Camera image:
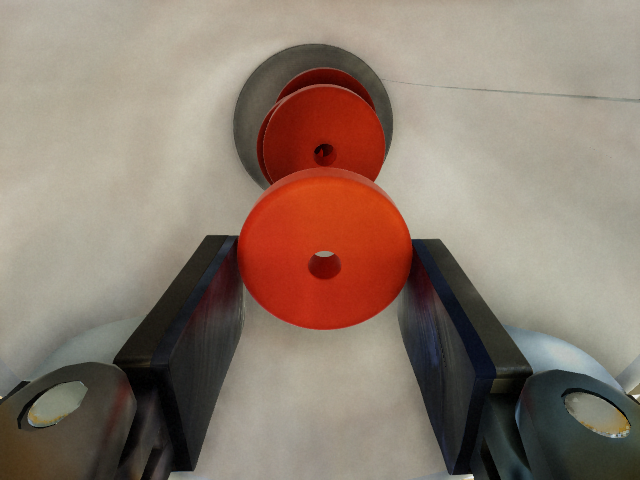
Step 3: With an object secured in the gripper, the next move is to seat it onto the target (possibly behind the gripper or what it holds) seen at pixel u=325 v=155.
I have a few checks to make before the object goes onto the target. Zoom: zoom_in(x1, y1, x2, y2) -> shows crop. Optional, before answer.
zoom_in(120, 0, 480, 360)
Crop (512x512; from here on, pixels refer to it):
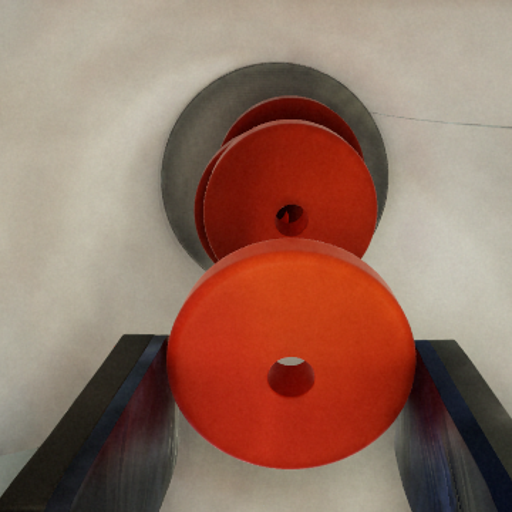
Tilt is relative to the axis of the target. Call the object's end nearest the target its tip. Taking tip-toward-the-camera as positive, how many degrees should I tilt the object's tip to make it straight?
5 degrees
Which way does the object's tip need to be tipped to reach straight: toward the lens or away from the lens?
Toward the lens, by 5°.
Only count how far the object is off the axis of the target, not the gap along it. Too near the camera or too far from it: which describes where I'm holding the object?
Too far from it.
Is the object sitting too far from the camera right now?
Yes
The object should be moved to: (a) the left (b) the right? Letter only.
b
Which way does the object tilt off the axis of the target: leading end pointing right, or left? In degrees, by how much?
Right, 2°
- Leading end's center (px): [290, 346]
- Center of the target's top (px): [291, 220]
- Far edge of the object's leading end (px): [305, 435]
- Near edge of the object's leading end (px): [271, 237]
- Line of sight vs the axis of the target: 18°
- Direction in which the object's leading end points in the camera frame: [0.00, -0.45, 0.89]
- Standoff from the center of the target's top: 31.6 mm
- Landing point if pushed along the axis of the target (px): [281, 271]
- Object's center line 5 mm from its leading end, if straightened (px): [292, 363]
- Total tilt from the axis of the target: 6°
